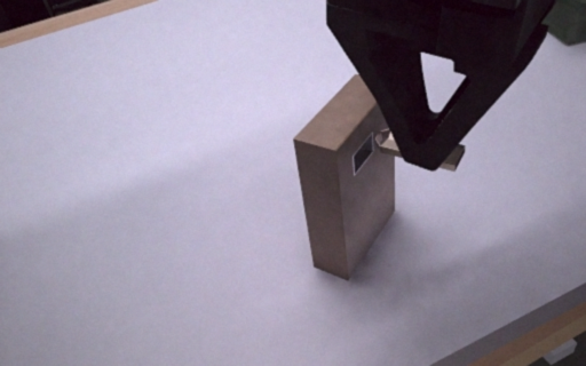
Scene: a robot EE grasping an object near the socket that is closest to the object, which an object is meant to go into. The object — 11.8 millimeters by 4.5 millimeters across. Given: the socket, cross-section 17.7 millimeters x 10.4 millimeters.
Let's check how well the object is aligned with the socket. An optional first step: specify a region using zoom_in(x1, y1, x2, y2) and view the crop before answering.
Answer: zoom_in(340, 60, 490, 210)
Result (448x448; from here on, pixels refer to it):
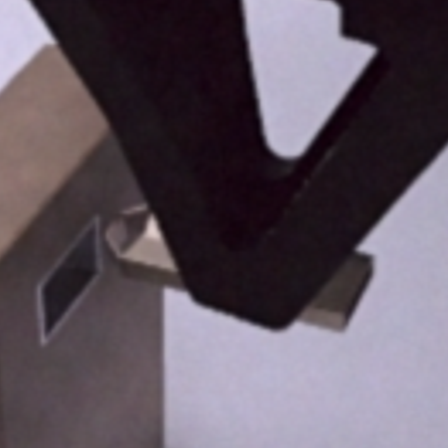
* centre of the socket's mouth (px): (70, 279)
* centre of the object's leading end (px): (112, 233)
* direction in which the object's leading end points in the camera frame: [-0.83, -0.27, 0.49]
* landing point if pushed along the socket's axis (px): (94, 229)
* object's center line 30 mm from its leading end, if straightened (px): (307, 282)
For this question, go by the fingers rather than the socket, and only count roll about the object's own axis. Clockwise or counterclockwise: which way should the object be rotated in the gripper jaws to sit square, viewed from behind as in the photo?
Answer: Clockwise
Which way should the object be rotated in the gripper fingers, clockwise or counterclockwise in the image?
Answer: Clockwise
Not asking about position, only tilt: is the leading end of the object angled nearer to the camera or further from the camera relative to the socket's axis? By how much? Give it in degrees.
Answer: further, 1 degree
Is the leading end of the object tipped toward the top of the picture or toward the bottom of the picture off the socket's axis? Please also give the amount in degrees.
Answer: 0 degrees
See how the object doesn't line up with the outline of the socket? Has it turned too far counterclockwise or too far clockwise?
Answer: counterclockwise
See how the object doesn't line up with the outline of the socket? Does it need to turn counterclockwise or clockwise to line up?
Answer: clockwise
